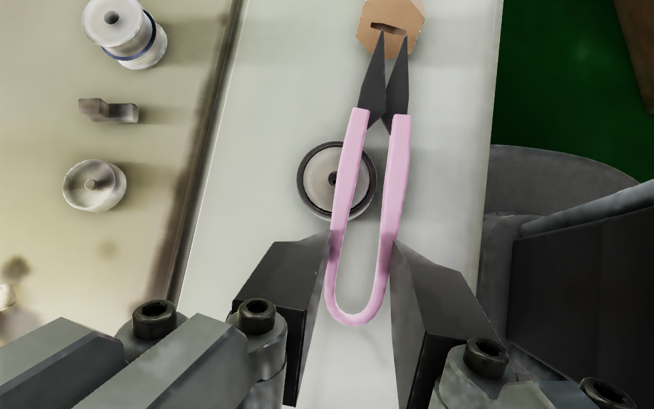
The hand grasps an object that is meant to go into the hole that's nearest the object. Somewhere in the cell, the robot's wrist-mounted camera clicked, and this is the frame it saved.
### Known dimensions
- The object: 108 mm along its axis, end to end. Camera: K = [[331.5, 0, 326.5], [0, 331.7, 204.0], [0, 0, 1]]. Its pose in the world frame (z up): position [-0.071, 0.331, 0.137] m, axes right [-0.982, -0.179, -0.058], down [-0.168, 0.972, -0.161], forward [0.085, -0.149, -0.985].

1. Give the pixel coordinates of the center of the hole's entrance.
(388, 29)
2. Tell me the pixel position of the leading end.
(394, 33)
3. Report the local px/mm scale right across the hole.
2.6
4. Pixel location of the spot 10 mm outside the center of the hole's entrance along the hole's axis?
(387, 39)
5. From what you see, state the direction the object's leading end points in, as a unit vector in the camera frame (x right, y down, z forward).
[0.18, -0.97, 0.17]
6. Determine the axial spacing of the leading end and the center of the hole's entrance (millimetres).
3.2 mm
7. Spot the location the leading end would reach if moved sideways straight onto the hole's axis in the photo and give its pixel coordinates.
(388, 32)
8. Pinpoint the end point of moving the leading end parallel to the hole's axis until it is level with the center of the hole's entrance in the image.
(394, 29)
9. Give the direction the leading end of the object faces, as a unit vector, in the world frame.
[0.00, -1.00, -0.02]
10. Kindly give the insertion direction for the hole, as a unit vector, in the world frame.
[0.00, -0.84, -0.54]
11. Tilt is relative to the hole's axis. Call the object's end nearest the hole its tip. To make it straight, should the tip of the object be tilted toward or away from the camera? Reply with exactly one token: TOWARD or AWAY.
AWAY
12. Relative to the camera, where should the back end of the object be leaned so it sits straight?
Toward the camera
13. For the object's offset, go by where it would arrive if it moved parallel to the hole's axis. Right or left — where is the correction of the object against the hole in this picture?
Left
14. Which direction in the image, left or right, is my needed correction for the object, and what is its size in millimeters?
Left, 2.3 mm
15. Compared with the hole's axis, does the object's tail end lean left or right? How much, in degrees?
Left, 1°
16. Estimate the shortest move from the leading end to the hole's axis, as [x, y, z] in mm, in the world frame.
[2.3, 0.0, 0.0]
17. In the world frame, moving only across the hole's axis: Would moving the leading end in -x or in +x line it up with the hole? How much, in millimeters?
+x, 2.3 mm
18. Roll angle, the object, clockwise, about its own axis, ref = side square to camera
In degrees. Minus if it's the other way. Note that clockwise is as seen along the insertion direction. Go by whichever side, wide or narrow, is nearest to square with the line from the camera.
11
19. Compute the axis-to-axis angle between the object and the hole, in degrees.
31°
